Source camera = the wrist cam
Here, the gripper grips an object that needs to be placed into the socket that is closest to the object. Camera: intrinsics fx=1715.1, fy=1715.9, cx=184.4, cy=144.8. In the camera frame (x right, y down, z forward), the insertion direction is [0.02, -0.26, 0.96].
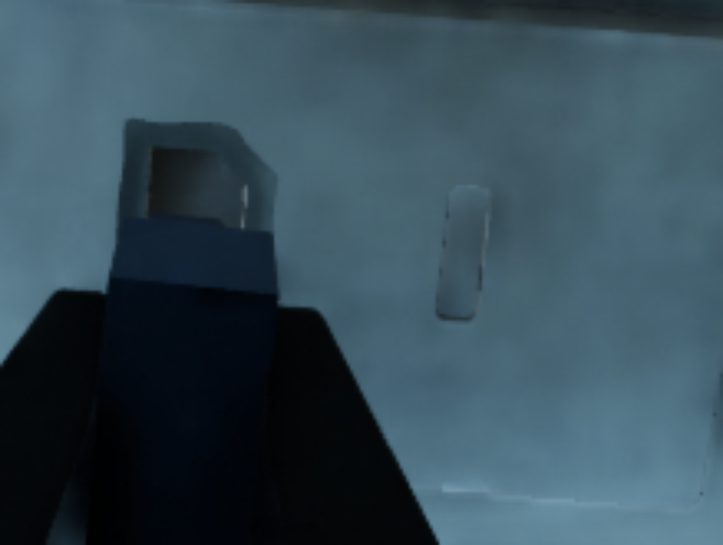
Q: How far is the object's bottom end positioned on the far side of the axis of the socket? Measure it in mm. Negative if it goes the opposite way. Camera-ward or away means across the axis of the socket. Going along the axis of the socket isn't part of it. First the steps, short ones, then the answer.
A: Leading end at (187, 308), socket at (193, 238)
Gap along the axis ≈ 24.5 mm
Pushed straight in, it lands at (192, 220)
Its miss has a component of 17.5 px closer to the camera
Scale that way ≈ 9.53 px/mm
Offset = 17.5 / 9.53 = 1.8 mm
=> -1.8

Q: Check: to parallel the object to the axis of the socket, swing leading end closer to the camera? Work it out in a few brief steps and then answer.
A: If it were straight, the object would be seen about 21° from end-on
It's seen about 18° from end-on
Its back end leans 21 - 18 = 3° closer to the camera, so its leading end points farther from the camera
=> yes

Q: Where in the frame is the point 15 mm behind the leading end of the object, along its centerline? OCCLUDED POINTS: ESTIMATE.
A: (182, 368)

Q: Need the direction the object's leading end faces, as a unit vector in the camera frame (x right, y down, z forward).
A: [0.03, -0.22, 0.98]

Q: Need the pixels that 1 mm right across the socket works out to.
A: 10.0

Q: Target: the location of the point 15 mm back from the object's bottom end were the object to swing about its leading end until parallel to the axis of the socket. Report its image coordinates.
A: (182, 377)

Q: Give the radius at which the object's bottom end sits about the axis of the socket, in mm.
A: 1.9

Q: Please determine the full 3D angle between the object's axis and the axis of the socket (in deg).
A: 3
